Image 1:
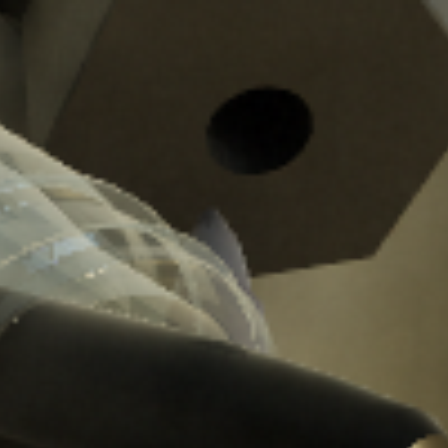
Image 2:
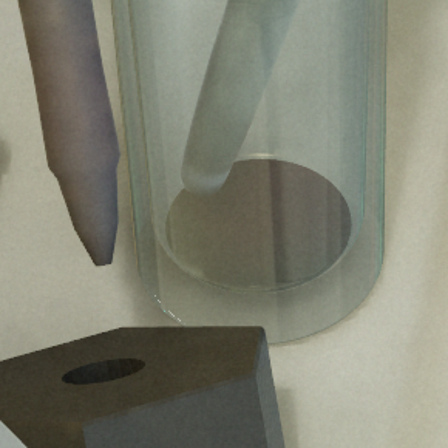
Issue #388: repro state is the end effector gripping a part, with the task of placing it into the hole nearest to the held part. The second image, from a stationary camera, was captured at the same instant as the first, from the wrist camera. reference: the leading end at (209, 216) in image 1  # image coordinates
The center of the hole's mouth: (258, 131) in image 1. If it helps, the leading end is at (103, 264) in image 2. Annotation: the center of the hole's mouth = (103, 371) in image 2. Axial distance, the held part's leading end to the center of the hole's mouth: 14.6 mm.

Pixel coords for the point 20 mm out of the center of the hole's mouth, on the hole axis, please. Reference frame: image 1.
(278, 251)
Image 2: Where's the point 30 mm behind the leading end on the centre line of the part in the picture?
(67, 69)
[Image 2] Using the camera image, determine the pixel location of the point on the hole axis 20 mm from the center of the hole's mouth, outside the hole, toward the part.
(79, 242)
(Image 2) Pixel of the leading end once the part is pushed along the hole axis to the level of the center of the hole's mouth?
(120, 356)
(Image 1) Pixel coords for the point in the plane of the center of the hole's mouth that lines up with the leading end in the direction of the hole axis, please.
(197, 130)
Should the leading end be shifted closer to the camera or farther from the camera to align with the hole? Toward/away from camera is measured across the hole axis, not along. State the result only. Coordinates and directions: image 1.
farther
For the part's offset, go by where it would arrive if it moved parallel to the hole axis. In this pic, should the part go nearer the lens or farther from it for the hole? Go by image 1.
Farther
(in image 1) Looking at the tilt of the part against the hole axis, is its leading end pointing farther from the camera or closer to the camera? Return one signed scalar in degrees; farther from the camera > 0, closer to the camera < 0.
0
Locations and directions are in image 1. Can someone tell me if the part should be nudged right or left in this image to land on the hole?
It should be nudged right.
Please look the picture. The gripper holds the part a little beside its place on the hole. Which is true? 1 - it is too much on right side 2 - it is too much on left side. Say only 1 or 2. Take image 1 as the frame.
2
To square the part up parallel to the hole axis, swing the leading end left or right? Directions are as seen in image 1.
left
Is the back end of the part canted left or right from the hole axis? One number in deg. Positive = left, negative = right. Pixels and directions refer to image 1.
+4
